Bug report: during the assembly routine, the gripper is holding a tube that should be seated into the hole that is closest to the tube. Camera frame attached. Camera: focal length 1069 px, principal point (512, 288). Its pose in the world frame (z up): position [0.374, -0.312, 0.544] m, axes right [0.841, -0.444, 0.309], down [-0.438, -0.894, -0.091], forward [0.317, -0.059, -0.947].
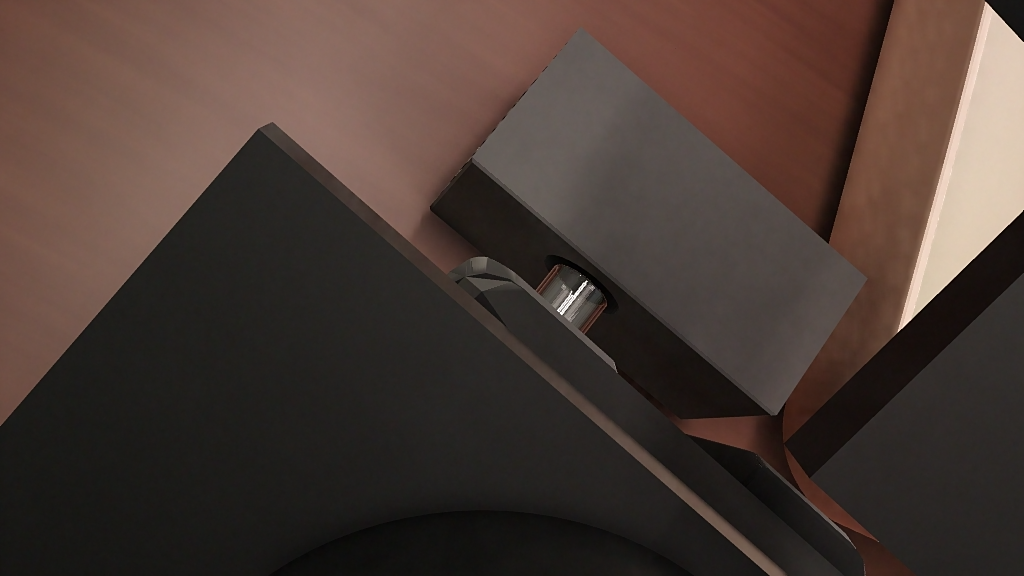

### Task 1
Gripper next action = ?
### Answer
It's lined up and straight, so guide it straight in.
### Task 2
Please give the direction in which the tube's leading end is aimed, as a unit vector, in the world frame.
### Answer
[0.92, 0.39, 0.01]
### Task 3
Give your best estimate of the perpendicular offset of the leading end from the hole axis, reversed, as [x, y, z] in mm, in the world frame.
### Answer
[0.0, 0.0, -0.2]
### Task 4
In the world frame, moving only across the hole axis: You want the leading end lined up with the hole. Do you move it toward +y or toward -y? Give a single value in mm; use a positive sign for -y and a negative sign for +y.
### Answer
0.0
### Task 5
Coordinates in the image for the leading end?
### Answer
(580, 285)
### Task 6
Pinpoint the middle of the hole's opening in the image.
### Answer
(580, 284)
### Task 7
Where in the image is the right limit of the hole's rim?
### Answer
(617, 312)
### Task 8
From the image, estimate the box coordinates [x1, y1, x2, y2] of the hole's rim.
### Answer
[544, 254, 618, 314]
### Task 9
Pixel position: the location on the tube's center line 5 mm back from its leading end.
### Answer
(564, 306)
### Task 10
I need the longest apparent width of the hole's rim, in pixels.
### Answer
91 px
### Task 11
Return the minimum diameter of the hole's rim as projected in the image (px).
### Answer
28 px
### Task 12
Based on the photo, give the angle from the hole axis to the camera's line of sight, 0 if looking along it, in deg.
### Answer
72°
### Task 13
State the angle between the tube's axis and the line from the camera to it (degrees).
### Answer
73°
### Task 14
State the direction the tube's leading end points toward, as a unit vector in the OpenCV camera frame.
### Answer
[0.61, -0.75, 0.26]
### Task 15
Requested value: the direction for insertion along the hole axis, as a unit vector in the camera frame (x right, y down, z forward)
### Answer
[0.59, -0.76, 0.27]
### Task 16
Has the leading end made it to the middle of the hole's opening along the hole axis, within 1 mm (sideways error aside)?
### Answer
Yes
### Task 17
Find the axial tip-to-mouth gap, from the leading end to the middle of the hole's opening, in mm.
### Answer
0.2 mm
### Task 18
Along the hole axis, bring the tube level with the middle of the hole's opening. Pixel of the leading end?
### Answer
(581, 284)
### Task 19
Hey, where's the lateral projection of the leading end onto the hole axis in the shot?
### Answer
(580, 285)
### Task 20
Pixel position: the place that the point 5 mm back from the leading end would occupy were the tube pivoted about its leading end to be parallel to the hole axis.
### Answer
(564, 306)
